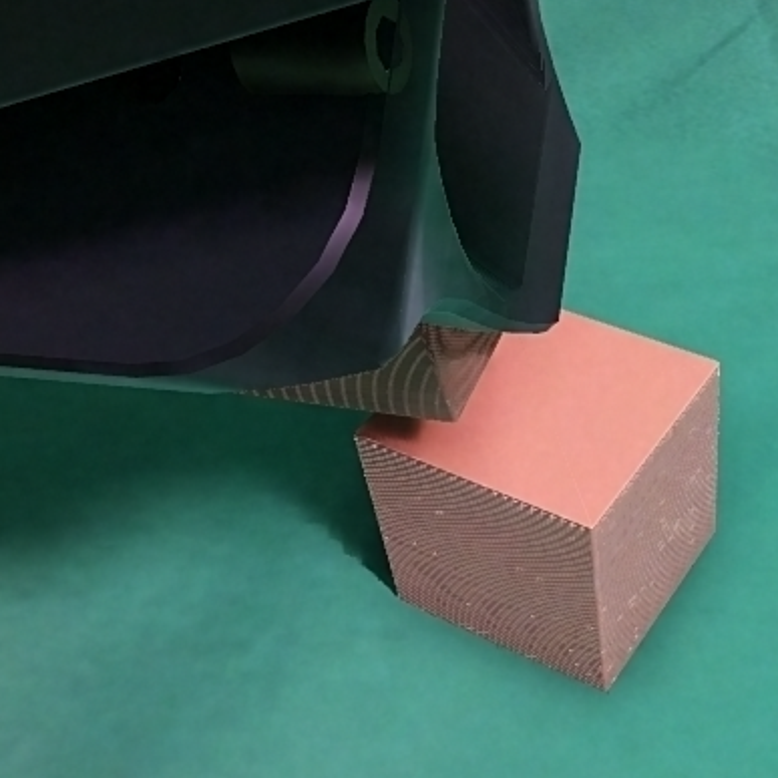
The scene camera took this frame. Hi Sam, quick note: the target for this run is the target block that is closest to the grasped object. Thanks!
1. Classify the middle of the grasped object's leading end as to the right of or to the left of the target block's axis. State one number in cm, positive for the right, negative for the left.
-1.58
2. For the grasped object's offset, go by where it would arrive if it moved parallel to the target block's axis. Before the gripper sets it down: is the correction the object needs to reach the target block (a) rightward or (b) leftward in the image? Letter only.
a
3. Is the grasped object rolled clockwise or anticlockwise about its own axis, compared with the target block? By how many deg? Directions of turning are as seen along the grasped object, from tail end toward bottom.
12° anticlockwise
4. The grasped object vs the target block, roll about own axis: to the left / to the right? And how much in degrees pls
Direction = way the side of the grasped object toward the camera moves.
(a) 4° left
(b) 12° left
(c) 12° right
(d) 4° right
c
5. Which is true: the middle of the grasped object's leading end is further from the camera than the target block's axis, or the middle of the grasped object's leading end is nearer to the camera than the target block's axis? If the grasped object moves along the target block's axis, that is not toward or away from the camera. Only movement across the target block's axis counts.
Further
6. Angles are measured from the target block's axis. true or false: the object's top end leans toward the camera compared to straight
true
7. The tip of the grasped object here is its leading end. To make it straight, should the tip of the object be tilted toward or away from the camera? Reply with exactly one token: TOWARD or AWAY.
TOWARD
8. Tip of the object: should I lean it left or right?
Left.
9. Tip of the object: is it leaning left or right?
Right.
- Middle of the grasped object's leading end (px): [380, 309]
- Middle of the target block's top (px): [541, 395]
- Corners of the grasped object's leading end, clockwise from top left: [316, 214], [554, 235], [457, 425], [194, 390]
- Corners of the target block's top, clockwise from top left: [349, 433], [499, 286], [723, 360], [593, 530]
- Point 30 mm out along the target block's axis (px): [513, 158]
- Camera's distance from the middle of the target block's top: 13.8 cm
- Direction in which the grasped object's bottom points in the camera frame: [0.12, 0.62, 0.78]
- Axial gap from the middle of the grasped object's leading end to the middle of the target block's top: 0.90 cm
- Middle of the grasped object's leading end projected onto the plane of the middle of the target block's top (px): [395, 372]
